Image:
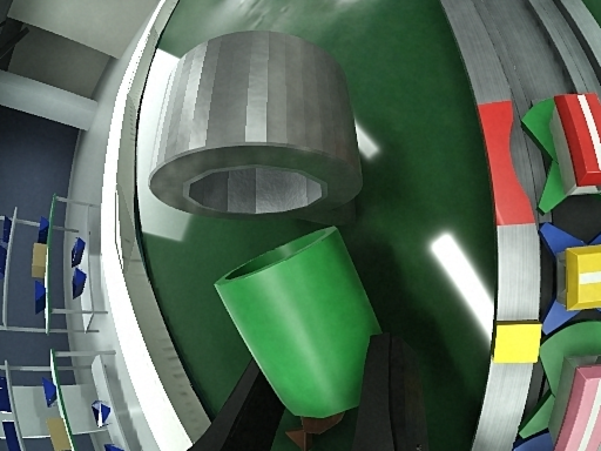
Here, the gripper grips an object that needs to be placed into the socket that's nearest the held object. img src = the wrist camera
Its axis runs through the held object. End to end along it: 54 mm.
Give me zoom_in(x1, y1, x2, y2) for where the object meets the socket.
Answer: zoom_in(100, 101, 450, 451)
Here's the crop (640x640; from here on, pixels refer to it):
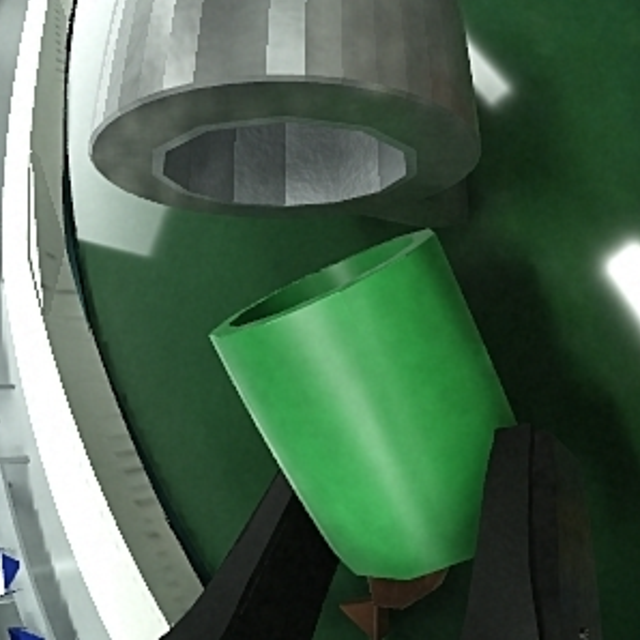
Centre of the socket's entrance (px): [284, 173]
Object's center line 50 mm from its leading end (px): [424, 488]
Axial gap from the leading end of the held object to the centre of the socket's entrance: 20.8 mm
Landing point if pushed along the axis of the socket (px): [318, 176]
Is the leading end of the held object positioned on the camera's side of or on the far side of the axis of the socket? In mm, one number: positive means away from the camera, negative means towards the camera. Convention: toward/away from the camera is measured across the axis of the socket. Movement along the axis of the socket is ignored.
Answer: +1.8
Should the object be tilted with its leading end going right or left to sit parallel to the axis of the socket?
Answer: Right
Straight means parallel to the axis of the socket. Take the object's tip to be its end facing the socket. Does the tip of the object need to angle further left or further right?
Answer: Further right
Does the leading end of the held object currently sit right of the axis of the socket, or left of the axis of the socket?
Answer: Right
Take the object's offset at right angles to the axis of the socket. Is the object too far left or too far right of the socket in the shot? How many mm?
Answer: Right, 6.8 mm
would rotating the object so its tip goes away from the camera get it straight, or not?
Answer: yes
